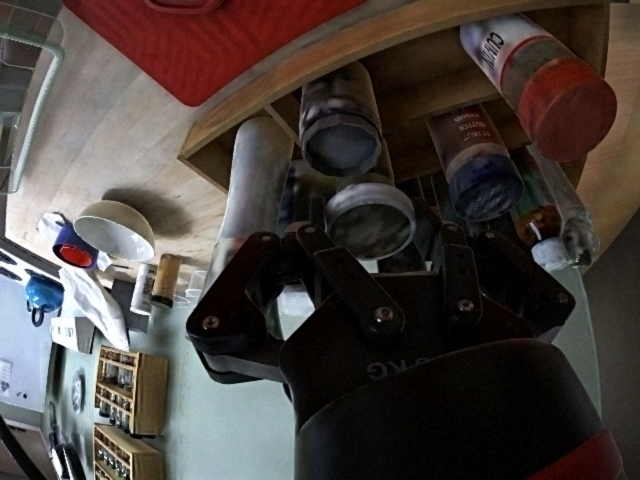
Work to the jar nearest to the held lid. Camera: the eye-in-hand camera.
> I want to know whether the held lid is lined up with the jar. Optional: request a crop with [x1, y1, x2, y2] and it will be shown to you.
[230, 70, 460, 300]
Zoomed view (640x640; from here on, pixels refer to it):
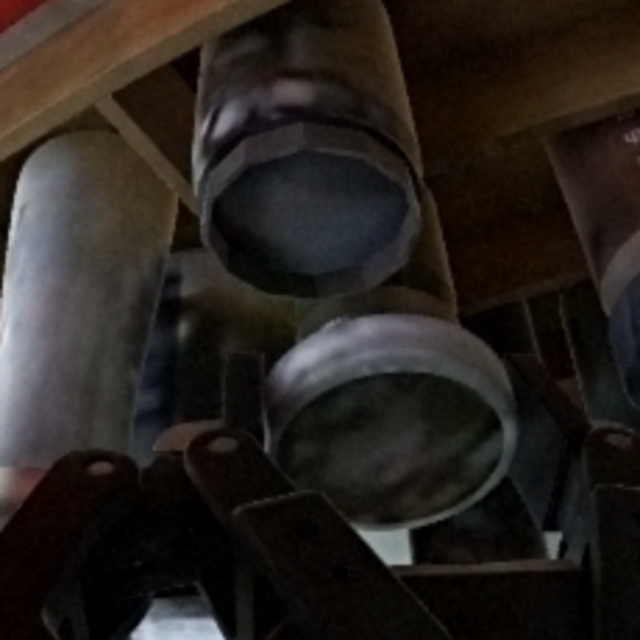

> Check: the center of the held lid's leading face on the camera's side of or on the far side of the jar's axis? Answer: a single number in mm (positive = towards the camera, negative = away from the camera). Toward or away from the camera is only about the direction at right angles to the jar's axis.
-18.5

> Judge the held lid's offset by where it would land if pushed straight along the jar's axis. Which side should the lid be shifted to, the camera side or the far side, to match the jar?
The camera side, 18.5 mm.

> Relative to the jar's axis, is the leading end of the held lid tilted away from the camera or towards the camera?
Away

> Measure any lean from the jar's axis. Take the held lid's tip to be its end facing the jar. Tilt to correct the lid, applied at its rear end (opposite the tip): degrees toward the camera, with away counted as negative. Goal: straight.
-11°

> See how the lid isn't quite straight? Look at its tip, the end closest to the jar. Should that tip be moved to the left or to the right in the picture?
Right
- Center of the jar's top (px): (310, 231)
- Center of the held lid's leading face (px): (384, 413)
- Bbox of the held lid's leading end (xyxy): [257, 311, 509, 493]
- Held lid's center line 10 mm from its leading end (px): (389, 448)
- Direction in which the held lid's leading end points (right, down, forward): [0.01, -0.77, 0.64]
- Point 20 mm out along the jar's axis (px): (314, 299)
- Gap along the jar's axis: 36.8 mm
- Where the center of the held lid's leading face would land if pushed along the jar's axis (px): (370, 282)
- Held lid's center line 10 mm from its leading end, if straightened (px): (388, 454)
